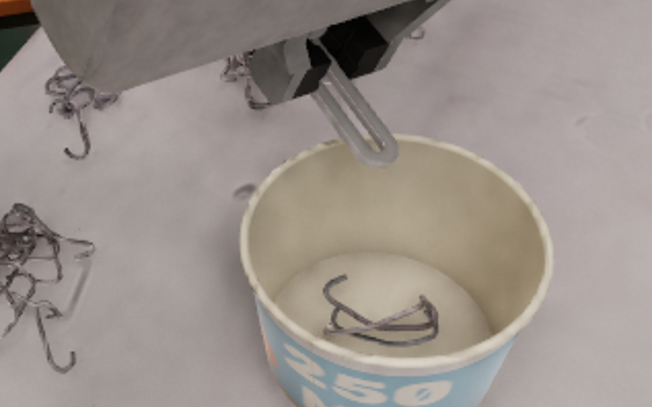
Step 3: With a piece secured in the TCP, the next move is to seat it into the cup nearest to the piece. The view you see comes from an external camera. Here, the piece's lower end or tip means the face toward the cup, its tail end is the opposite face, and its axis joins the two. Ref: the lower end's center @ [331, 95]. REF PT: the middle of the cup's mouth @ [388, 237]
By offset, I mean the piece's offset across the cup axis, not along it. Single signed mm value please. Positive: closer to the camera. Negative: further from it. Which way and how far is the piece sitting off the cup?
-23
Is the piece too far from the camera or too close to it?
Too far from the camera, by 23 mm.
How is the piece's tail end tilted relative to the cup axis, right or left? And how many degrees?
right, 19 degrees
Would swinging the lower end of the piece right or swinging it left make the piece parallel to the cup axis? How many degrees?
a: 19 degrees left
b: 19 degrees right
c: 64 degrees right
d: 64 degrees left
b
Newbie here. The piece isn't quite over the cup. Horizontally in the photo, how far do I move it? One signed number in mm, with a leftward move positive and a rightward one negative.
-21 mm
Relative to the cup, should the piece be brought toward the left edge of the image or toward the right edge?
It should be brought toward the right edge.
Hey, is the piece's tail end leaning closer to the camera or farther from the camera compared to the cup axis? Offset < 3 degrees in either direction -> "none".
closer
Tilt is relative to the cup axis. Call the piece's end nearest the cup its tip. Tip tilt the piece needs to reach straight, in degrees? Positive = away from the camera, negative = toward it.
-5°
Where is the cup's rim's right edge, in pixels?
[545, 250]
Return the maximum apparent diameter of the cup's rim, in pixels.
297 px
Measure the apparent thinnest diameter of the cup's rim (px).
217 px
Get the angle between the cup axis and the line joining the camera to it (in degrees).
37 degrees
